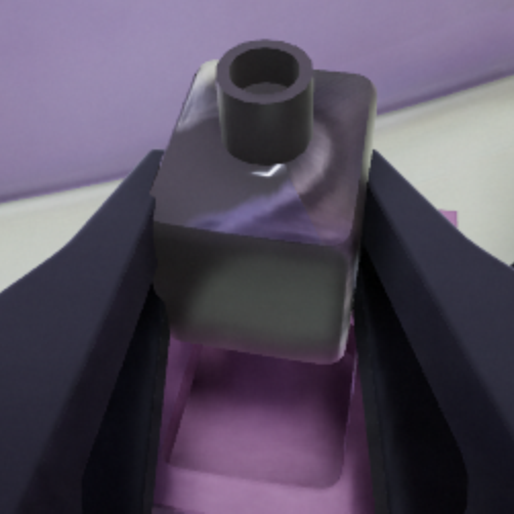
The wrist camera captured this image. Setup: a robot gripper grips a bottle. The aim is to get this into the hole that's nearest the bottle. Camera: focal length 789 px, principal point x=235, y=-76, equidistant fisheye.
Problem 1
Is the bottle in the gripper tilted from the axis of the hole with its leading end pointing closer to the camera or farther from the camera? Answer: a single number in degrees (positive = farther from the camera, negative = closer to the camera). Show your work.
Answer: Leading end at x=271, y=270
30 mm back along its center line: x=275, y=140
If it were straight, that would be at x=276, y=127
The difference has a component of 12.0 px closer to the camera
At about 5.16 px/mm, that's 12.0 / 5.16 = 2.3 mm
Its tail end leans asin(2.3 / 30) = 4° that way, so its leading end points farther from the camera
=> 4
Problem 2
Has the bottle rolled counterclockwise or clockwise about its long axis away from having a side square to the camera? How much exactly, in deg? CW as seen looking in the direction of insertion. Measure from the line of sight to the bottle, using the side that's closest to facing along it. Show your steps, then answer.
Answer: Across its leading end, its midline runs from x=188, y=256 to x=355, y=282
Square to the camera, that would run from x=186, y=267 to x=356, y=271
So it's rolled about 9° clockwise
=> 9 deg clockwise
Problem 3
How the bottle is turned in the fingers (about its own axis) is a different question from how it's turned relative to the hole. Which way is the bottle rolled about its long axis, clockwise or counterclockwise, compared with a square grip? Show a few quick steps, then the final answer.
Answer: Across its leading end, its midline runs from x=188, y=256 to x=355, y=282
Square in the fingers, that would run from x=186, y=270 to x=355, y=268
So it's rolled about 12° clockwise
=> Clockwise
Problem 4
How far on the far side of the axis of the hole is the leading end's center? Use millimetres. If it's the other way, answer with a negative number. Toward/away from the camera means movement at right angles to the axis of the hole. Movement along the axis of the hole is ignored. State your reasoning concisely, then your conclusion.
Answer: Leading end at x=271, y=270, hole at x=266, y=392
Gap along the axis ≈ 31.9 mm
Pushed straight in, it lands at x=266, y=373
Its miss has a component of 18.7 px farther from the camera
Scale that way ≈ 4.55 px/mm
Offset = 18.7 / 4.55 = 4.1 mm
=> 4.1
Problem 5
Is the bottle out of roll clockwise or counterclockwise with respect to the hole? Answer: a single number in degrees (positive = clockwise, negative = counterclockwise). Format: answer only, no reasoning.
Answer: 1
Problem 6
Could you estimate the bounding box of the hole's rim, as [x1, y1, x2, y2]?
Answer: [157, 303, 361, 492]
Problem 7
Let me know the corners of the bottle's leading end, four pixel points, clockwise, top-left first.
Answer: x=212, y=182, x=366, y=204, x=341, y=372, x=160, y=341
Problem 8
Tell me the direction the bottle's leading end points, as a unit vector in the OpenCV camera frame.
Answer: [0.01, 0.86, 0.52]
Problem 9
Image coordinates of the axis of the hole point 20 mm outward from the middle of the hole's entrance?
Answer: x=269, y=333
